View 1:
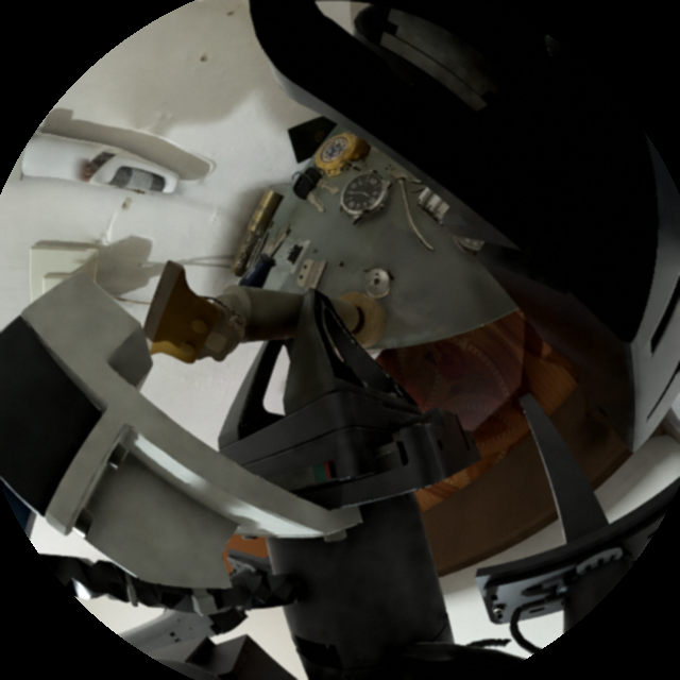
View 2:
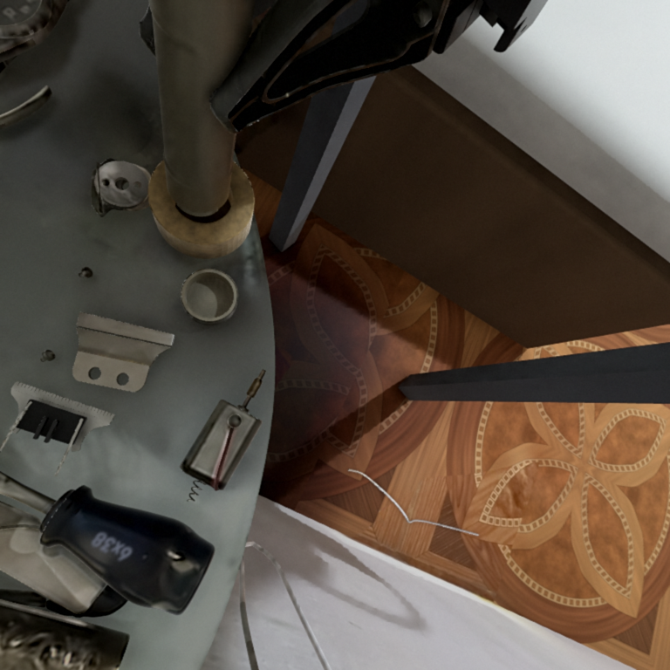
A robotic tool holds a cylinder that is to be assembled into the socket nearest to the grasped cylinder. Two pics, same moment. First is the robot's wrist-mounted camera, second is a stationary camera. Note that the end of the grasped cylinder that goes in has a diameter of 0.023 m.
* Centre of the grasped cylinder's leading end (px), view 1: [347, 317]
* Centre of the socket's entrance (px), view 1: [350, 319]
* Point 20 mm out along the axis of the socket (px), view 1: [334, 317]
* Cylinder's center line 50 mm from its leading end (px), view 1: [309, 315]
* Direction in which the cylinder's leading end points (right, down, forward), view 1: [0.45, -0.07, 0.89]
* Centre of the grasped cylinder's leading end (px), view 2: [198, 196]
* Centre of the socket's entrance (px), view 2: [202, 195]
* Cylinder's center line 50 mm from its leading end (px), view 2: [200, 95]
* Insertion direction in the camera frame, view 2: [-0.26, 0.15, 0.95]
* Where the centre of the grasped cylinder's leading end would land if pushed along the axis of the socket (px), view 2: [198, 198]
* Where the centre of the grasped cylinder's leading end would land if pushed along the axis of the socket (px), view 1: [349, 317]
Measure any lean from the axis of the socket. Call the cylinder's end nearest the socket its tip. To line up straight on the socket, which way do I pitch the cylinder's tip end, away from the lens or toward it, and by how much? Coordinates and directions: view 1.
Toward the lens, 7.9°
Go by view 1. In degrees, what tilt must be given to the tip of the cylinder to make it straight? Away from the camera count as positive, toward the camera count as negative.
-7.9°
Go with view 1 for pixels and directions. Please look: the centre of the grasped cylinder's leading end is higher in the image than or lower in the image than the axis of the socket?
Higher
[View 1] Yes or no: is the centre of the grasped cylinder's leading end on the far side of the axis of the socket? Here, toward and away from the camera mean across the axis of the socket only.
Yes
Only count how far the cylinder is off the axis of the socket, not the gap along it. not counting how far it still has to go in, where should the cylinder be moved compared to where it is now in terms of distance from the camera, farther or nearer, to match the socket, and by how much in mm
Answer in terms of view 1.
nearer, 1.5 mm
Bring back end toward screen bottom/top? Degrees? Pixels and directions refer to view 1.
Toward screen top, 3.6°
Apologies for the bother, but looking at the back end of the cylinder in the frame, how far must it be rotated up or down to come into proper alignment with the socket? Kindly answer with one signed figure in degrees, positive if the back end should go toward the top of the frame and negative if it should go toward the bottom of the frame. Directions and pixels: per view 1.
+3.6°
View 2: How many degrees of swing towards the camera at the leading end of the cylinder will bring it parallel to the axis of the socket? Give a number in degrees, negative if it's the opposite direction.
-7.6
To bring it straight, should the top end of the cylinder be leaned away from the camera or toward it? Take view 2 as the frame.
Lean it 7.6 degrees toward the camera.
